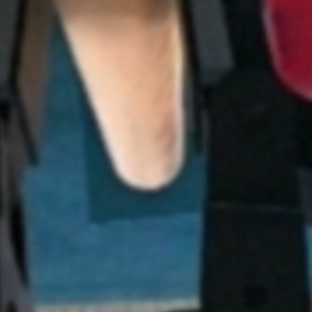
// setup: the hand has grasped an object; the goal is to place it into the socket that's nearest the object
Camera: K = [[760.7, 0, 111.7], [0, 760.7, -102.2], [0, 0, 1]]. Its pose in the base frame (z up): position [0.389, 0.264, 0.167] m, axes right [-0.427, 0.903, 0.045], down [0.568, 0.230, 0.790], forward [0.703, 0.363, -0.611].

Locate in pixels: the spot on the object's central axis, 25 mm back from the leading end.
[143, 133]
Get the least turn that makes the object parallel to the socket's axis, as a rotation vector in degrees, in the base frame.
[-5, 8, -1]
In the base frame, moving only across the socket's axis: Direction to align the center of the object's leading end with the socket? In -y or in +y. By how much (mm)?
1 mm -y
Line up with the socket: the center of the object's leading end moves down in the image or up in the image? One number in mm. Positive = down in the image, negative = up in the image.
-3
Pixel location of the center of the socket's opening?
[146, 146]
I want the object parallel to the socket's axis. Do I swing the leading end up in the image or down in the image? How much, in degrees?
10° up
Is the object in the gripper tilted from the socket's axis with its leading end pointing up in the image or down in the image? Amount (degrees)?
10° down
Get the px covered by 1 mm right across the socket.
2.6
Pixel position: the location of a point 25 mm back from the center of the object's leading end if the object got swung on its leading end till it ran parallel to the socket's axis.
[145, 146]
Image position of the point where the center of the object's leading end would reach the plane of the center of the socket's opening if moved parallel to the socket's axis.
[148, 154]
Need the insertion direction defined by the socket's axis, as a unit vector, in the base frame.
[0.84, 0.48, -0.27]
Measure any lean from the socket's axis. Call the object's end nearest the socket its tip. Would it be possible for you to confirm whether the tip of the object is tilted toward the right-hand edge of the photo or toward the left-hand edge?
It is tilted toward the right-hand edge.
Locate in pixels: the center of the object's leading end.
[147, 151]
